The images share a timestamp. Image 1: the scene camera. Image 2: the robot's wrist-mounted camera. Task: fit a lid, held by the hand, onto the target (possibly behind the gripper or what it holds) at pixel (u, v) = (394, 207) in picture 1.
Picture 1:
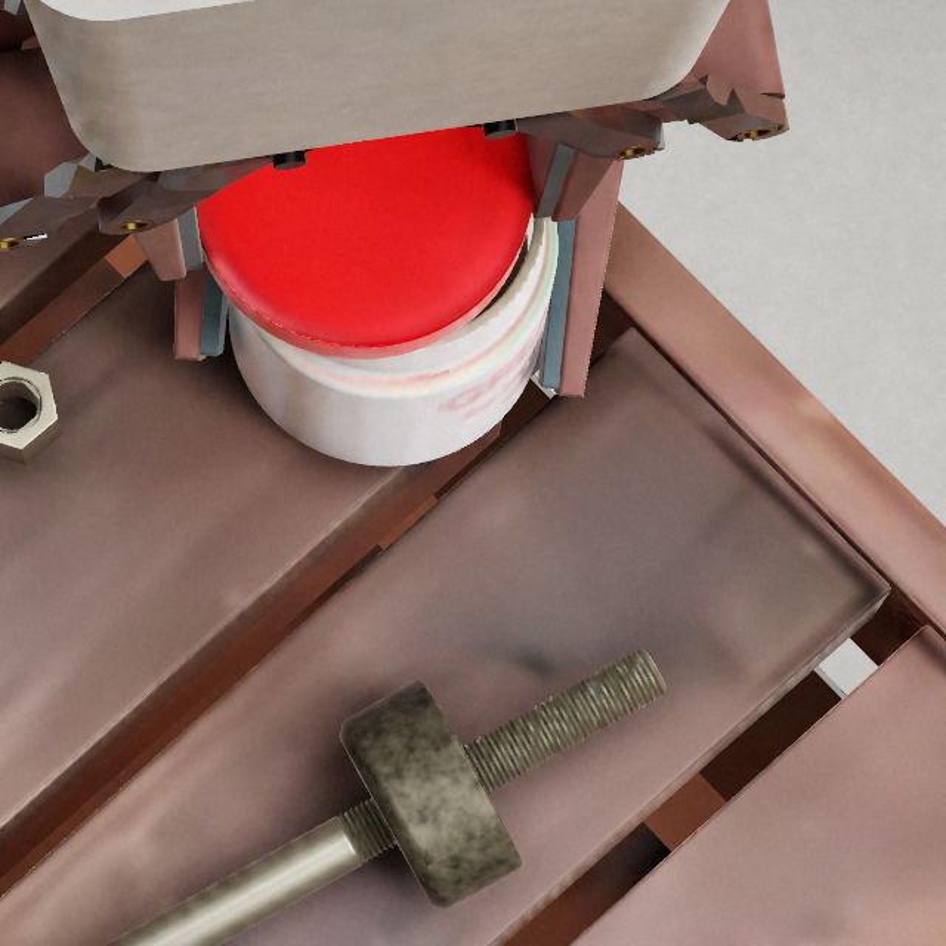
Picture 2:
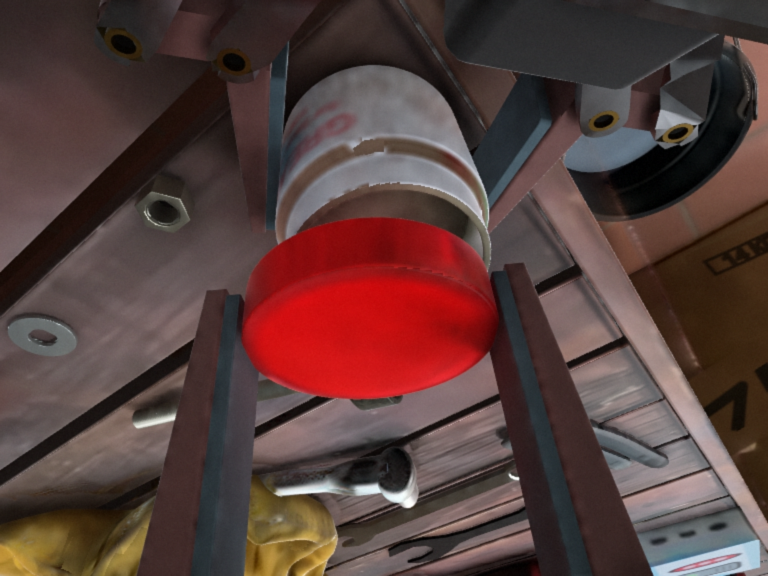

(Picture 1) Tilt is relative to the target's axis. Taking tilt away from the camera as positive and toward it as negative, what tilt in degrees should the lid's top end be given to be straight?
+9°
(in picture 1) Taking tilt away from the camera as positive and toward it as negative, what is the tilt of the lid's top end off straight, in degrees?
-9°
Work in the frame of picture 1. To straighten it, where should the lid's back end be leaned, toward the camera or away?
It should be leaned away from the camera.
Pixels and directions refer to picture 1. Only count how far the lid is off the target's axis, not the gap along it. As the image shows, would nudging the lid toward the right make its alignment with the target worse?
No
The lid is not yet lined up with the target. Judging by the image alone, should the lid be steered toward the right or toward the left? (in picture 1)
Toward the right
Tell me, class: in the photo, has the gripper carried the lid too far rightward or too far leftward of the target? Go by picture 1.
It has carried it too far leftward.
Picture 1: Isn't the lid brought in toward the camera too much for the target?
Yes
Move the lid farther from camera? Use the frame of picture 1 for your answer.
Yes
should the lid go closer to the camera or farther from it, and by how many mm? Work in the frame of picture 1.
farther from the camera, 1.3 mm
